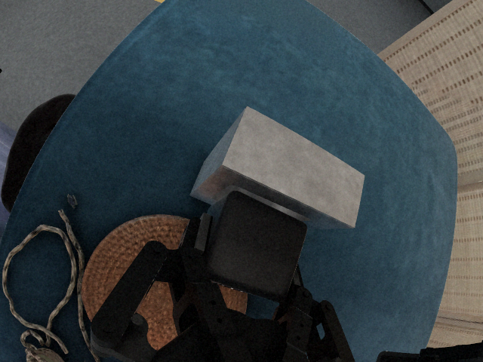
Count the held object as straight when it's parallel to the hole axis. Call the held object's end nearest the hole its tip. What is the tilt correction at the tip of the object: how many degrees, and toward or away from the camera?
4° toward the camera

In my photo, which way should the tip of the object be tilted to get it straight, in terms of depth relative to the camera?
Toward the camera
